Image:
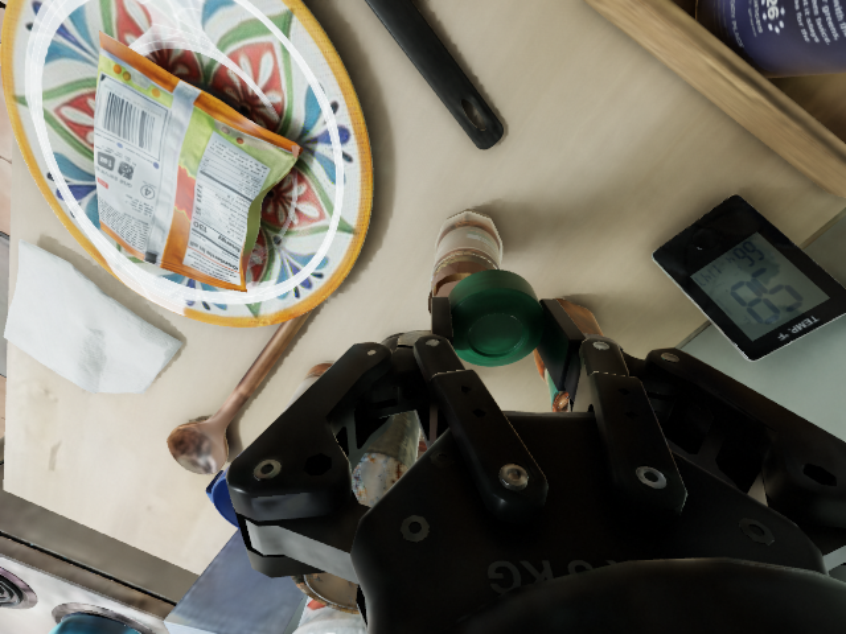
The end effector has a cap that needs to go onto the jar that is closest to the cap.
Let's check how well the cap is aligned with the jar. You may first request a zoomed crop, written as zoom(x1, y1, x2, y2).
zoom(420, 210, 600, 390)
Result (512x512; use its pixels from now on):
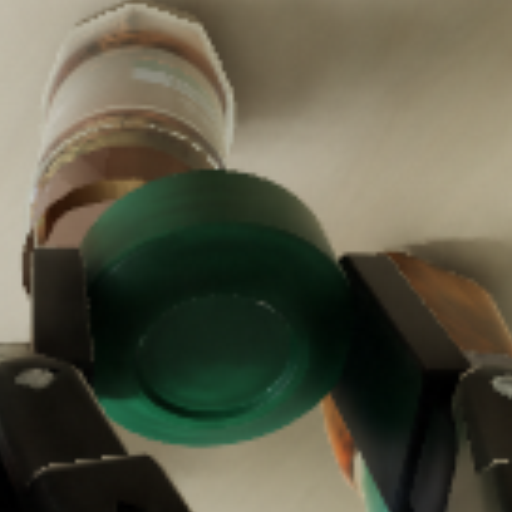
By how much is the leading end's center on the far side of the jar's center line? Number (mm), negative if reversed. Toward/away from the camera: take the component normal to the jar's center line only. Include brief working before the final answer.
Leading end at x=199, y=281, jar at x=120, y=274
Gap along the axis ≈ 17.9 mm
Pushed straight on, it lands at x=197, y=232
Its miss has a component of 43.4 px toward the camera
Scale that way ≈ 5.23 px/mm
Offset = 43.4 / 5.23 = 8.3 mm
So: -8.3
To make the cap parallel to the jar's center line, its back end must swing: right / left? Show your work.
Leading end at x=199, y=281
10 mm back along its center line: x=207, y=320
If it were straight, that would be at x=201, y=312
The difference has a component of 7.0 px right
At about 6.85 px/mm, that's 7.0 / 6.85 = 1.0 mm
Its back end leans asin(1.0 / 10) = 6° that way, so its leading end points left
So: left
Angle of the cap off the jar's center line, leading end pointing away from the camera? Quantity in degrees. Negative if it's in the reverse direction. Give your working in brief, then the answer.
If it were straight, the cap would be seen about 27° from end-on
It's seen about 36° from end-on
Its back end leans 36 - 27 = 9° away from the camera, so its leading end points toward the camera
So: -9
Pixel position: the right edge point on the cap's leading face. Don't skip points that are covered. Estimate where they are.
x=330, y=276
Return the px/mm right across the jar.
5.7
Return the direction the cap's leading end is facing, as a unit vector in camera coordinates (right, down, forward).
[0.02, -0.60, 0.80]
